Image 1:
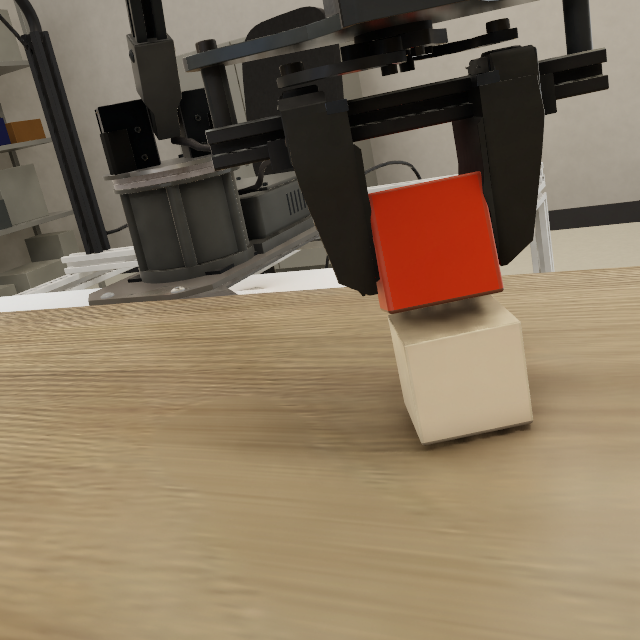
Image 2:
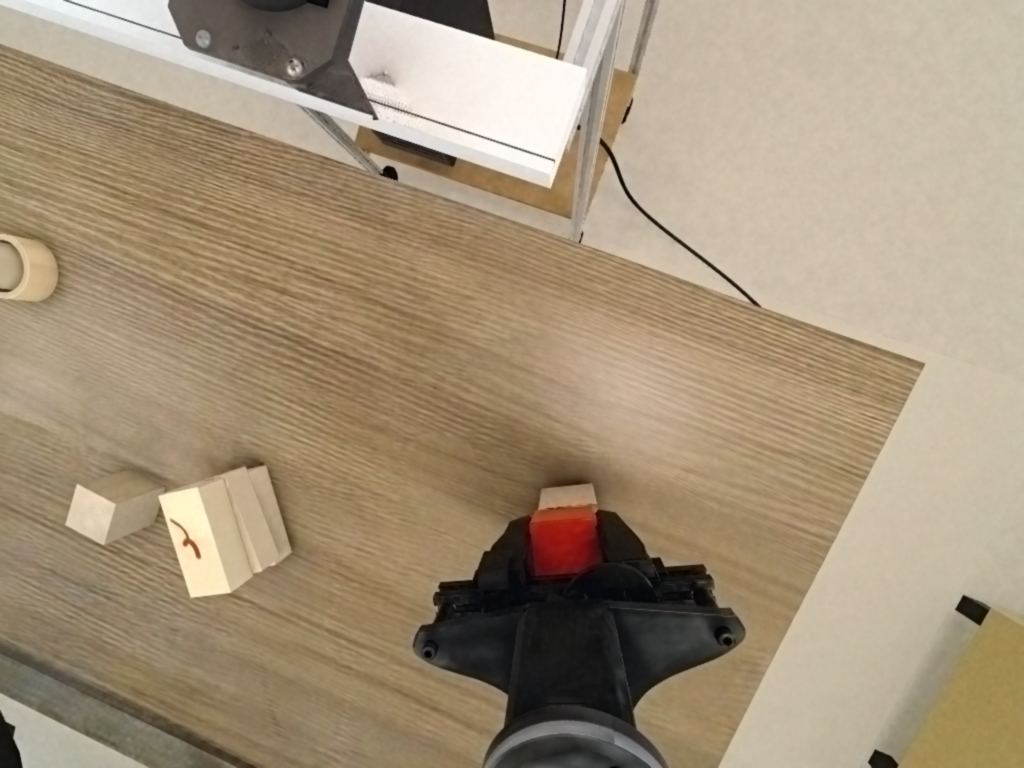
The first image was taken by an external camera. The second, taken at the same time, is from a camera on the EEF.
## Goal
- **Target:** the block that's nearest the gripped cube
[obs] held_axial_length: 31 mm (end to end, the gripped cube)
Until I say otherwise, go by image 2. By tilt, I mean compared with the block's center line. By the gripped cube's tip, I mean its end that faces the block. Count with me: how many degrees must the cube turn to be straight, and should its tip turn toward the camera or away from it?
13.9 degrees, toward the camera.

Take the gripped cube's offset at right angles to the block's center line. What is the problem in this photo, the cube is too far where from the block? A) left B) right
A

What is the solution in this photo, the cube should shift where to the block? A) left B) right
B
